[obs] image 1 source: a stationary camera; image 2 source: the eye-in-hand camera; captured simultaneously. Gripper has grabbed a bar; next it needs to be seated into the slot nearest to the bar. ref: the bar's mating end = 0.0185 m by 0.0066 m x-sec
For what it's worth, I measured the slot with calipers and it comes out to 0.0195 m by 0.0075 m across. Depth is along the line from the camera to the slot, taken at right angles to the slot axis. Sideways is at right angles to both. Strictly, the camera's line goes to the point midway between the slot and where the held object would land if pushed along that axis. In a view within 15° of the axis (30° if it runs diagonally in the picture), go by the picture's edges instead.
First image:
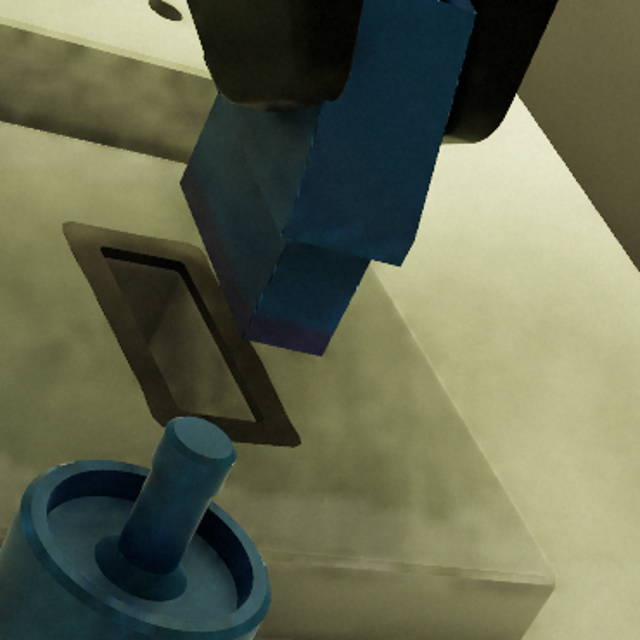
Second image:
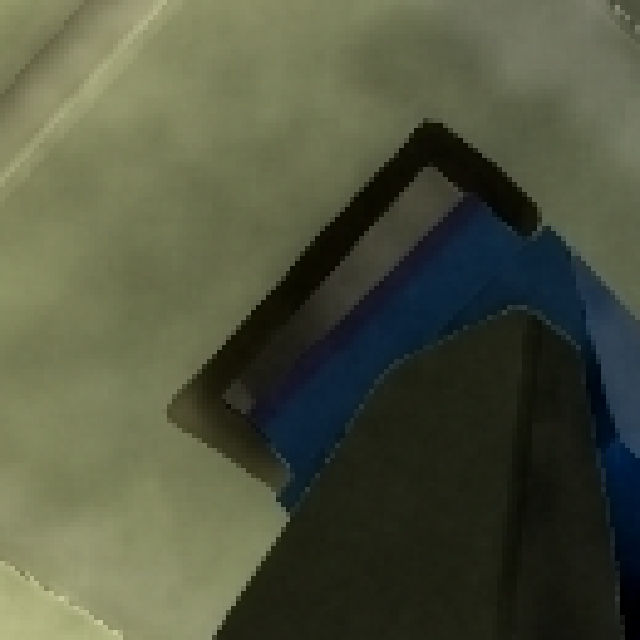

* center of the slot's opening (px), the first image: (181, 333)
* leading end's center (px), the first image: (249, 268)
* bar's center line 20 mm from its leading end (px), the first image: (360, 31)
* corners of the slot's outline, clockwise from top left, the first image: (96, 244), (183, 261), (268, 423), (178, 411)
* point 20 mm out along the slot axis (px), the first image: (284, 106)
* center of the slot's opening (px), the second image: (361, 310)
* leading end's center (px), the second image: (389, 332)
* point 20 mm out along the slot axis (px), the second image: (500, 466)
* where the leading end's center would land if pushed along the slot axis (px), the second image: (343, 281)
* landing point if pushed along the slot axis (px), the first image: (213, 344)

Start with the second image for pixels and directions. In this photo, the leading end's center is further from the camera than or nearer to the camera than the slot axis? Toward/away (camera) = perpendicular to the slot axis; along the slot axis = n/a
nearer

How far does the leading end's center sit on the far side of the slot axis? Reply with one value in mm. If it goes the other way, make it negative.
-2.6

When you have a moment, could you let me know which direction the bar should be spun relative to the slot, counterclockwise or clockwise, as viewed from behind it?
Counterclockwise

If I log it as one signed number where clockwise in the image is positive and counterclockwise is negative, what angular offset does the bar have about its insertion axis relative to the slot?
5.1°

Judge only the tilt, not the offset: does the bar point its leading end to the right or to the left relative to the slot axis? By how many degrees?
left, 0.9°

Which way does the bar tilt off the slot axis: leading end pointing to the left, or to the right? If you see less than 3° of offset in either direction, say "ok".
ok

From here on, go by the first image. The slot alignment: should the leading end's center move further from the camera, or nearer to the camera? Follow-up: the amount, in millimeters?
nearer, 0.8 mm
